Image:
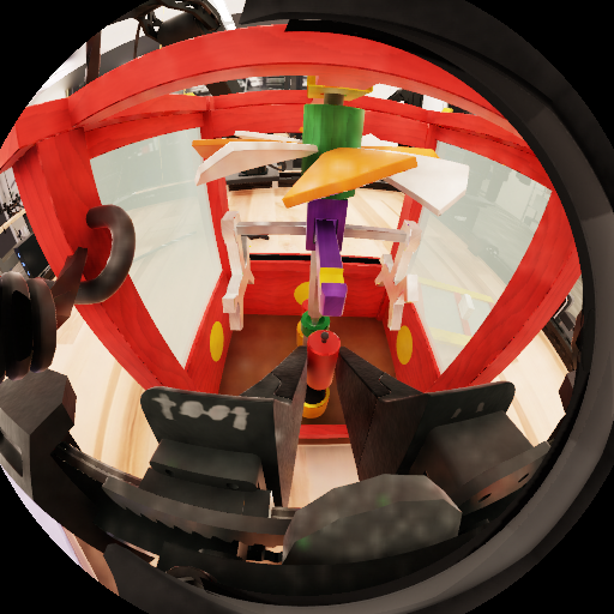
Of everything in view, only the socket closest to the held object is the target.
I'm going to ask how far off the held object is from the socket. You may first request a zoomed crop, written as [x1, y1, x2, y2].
[260, 300, 380, 420]
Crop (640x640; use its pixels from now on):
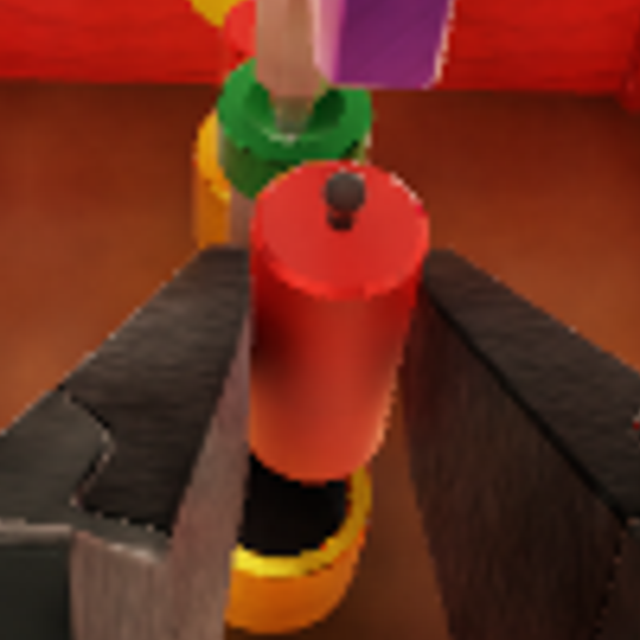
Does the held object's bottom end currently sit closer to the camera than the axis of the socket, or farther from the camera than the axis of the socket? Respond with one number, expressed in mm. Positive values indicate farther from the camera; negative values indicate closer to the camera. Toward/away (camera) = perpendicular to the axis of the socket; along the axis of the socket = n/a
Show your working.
Leading end at x=312, y=422, socket at x=278, y=492
Gap along the axis ≈ 12.9 mm
Pushed straight in, it lands at x=303, y=477
Its miss has a component of 17.7 px farther from the camera
Scale that way ≈ 8.34 px/mm
Offset = 17.7 / 8.34 = 2.1 mm
=> 2.1
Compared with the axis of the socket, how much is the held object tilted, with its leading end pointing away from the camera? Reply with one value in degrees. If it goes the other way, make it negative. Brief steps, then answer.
If it were straight, the held object would be seen about 28° from end-on
It's seen about 30° from end-on
Its top leans 30 - 28 = 2° farther from the camera, so its leading end points closer to the camera
=> -2
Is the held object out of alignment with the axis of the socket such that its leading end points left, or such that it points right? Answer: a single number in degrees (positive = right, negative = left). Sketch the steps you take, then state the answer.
Leading end at x=312, y=422
30 mm back along its center line: x=339, y=236
If it were straight, that would be at x=341, y=245
The difference has a component of 3.3 px left
At about 12.55 px/mm, that's 3.3 / 12.55 = 0.3 mm
Its top leans asin(0.3 / 30) = 1° that way, so its leading end points right
=> 1
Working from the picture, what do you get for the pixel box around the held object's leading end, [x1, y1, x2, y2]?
[241, 363, 383, 484]
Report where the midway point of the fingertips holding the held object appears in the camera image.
x=322, y=306
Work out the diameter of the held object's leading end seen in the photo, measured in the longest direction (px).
142
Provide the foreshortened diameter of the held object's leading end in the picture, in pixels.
121
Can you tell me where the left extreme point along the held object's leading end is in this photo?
x=242, y=412
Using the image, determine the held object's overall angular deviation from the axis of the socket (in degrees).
2
